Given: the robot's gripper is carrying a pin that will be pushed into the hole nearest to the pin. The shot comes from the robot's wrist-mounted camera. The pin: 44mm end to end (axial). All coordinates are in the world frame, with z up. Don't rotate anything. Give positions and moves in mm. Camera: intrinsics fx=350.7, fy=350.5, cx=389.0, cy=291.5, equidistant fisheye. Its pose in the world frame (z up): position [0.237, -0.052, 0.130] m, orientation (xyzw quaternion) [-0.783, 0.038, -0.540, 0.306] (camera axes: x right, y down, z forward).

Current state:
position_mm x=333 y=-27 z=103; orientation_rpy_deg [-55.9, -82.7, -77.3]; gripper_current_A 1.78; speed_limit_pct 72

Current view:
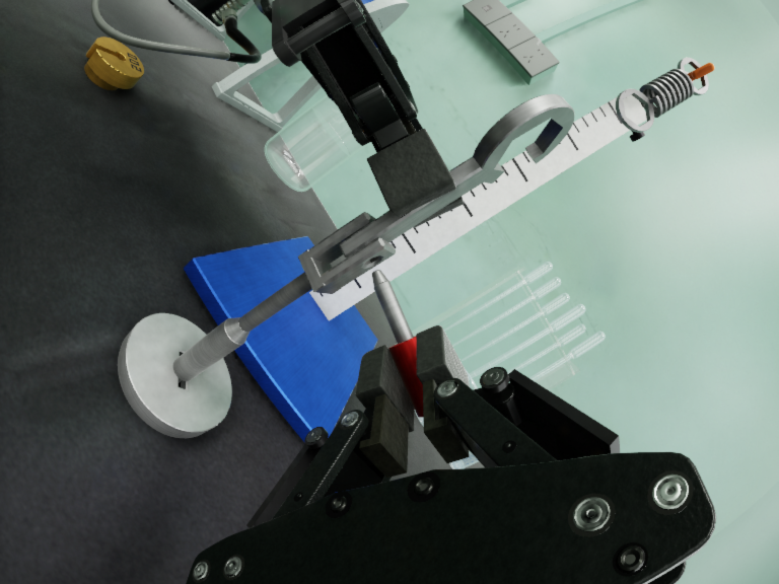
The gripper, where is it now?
x=333 y=-27 z=103
